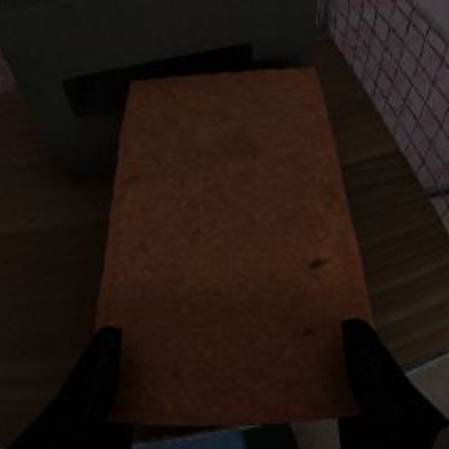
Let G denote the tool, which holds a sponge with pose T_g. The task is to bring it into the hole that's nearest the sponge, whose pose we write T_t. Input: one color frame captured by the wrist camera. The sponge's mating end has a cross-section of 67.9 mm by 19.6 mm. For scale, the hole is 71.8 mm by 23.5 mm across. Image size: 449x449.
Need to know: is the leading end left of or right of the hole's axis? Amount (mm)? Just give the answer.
22 mm right

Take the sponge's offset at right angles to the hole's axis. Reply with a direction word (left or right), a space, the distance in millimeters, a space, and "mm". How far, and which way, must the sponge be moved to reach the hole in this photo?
left 22 mm

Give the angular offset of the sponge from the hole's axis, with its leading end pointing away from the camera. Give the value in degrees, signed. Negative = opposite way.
2

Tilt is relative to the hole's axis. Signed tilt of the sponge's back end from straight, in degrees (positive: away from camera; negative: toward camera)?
-2°

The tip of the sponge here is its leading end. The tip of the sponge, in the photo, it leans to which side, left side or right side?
right
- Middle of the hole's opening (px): x=160, y=83
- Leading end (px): x=222, y=87
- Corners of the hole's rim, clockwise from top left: x=59, y=78, x=251, y=42, x=251, y=86, x=76, y=119
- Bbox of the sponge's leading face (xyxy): [137, 64, 312, 107]
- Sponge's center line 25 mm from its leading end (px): x=224, y=140
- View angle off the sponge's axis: 45°
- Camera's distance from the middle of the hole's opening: 16.8 cm
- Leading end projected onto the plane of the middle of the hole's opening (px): x=218, y=74
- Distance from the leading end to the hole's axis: 23 mm
